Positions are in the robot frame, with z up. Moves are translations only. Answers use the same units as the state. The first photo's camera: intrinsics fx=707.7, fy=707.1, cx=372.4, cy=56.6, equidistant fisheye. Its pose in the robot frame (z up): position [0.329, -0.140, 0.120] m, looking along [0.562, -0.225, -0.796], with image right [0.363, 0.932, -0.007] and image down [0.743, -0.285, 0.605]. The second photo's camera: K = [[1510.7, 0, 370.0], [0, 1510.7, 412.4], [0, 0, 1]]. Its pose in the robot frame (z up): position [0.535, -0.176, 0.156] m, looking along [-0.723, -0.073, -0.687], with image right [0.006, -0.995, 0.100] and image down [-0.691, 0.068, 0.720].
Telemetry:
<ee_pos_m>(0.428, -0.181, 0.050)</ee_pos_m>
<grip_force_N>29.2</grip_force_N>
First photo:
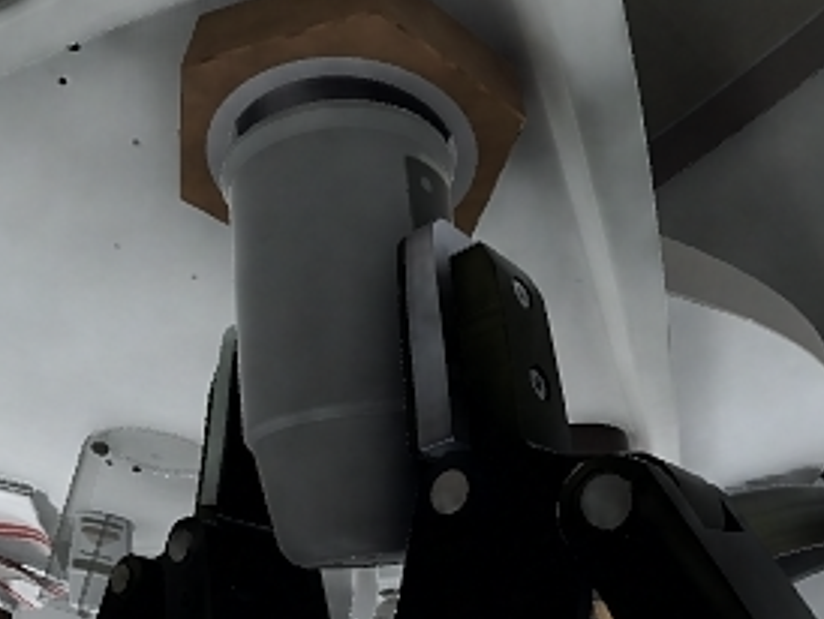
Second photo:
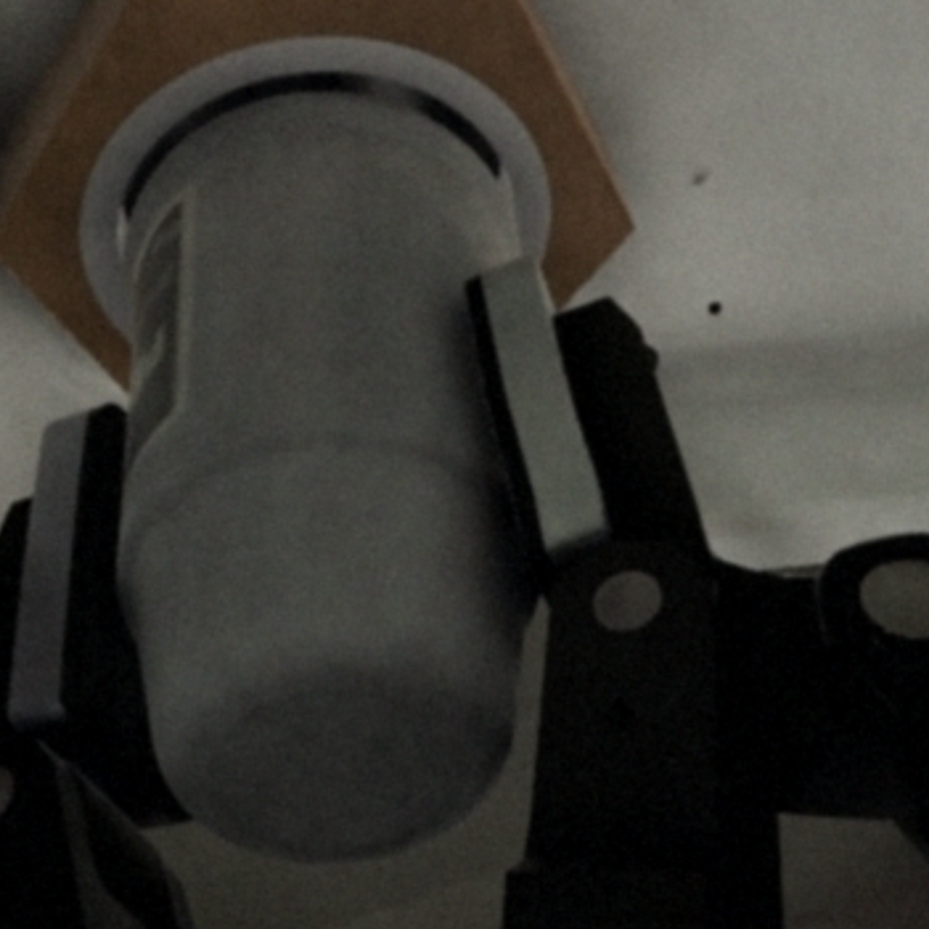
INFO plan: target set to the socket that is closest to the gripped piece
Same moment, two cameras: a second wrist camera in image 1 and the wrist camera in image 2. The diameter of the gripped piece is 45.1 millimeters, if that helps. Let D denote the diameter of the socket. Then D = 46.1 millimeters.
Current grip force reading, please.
29.2 N
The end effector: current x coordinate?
0.428 m
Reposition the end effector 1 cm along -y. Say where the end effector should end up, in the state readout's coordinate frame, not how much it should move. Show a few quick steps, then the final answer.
Now at (0.428, -0.181, 0.050)
Move by (0.000, -0.010, 0.000)
x: 0.428 + 0.000 = 0.428
y: -0.181 - 0.010 = -0.191
z: 0.050 + 0.000 = 0.050
Answer: (0.428, -0.191, 0.050)
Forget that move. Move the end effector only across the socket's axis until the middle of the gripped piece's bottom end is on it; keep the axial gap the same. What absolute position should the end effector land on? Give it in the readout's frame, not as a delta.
(0.429, -0.181, 0.050)
